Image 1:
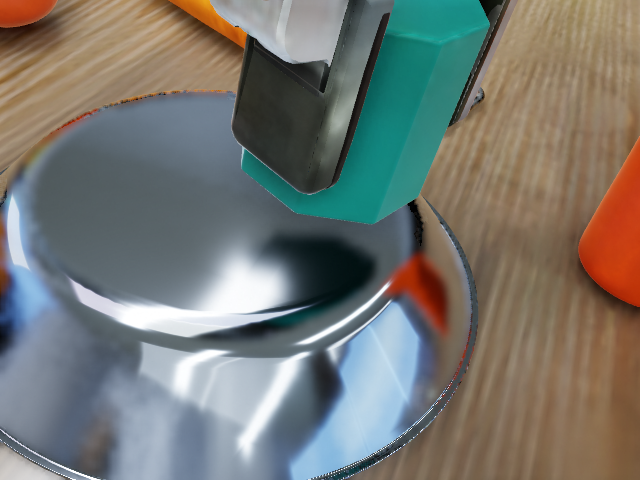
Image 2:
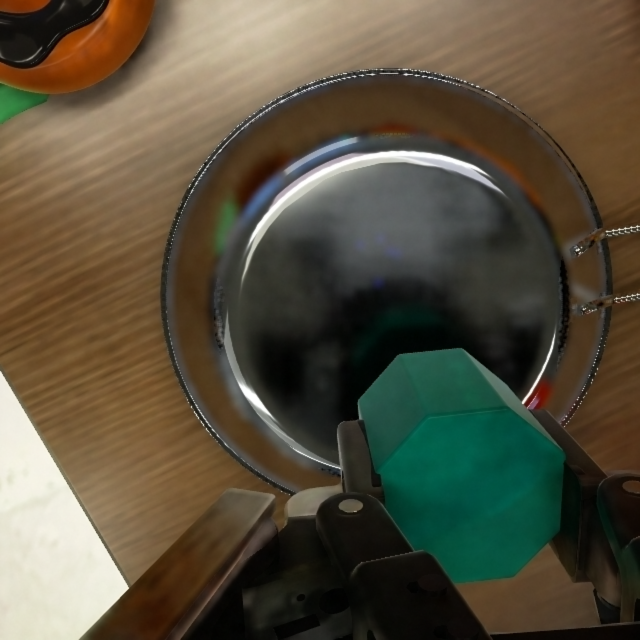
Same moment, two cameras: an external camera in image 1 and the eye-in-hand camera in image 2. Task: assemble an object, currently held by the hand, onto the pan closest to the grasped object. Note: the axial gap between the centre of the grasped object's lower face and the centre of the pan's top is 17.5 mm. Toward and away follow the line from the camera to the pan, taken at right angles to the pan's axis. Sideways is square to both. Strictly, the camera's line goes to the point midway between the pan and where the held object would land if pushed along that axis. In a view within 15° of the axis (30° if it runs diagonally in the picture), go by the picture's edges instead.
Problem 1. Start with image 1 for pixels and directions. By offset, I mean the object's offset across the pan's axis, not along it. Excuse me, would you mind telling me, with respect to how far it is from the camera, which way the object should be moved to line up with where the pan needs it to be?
Farther from the camera
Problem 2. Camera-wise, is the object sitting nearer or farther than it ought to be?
nearer
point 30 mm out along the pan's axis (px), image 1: x=230, y=74
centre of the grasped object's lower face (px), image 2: x=433, y=421
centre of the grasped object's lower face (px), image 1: x=329, y=162
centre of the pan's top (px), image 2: x=388, y=321
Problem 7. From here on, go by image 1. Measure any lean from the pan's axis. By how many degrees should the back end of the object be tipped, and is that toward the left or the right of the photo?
5°, toward the left.
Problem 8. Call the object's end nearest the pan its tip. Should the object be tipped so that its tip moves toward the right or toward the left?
Its tip should move toward the right.
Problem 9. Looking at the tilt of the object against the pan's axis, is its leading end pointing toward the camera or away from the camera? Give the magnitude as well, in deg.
away, 1°
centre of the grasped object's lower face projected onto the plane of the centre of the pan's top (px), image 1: x=318, y=224
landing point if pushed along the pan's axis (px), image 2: x=425, y=400
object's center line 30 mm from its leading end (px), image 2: x=461, y=476
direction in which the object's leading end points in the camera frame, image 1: [-0.22, 0.72, 0.66]
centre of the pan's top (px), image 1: x=223, y=188
